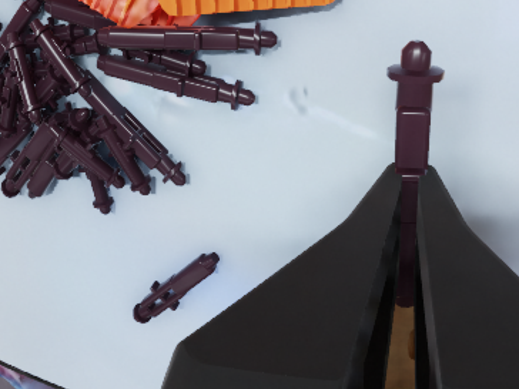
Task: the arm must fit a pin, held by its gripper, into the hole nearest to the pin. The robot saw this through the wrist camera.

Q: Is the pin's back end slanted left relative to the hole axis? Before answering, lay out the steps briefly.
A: Leading end at (405, 301)
50 mm back along its center line: (413, 115)
If it were straight, that would be at (390, 114)
The difference has a component of 23.1 px right
At about 4.76 px/mm, that's 23.1 / 4.76 = 4.9 mm
Its back end leans asin(4.9 / 50) = 6° that way, so its leading end points left
Answer: no

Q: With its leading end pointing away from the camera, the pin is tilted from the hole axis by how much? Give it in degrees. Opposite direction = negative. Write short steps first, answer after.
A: Leading end at (405, 301)
50 mm back along its center line: (413, 115)
If it were straight, that would be at (390, 114)
The difference has a component of 1.6 px towards the camera
At about 1.62 px/mm, that's 1.6 / 1.62 = 1.0 mm
Its back end leans asin(1.0 / 50) = 1° that way, so its leading end points away from the camera
Answer: 1

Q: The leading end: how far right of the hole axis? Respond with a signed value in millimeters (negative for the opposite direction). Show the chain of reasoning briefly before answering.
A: Leading end at (405, 301), hole at (427, 343)
Gap along the axis ≈ 14.9 mm
Pushed straight in, it lands at (409, 344)
Its miss has a component of 17.9 px left
Scale that way ≈ 3.8 px/mm
Offset = 17.9 / 3.8 = 4.7 mm
Answer: -4.7
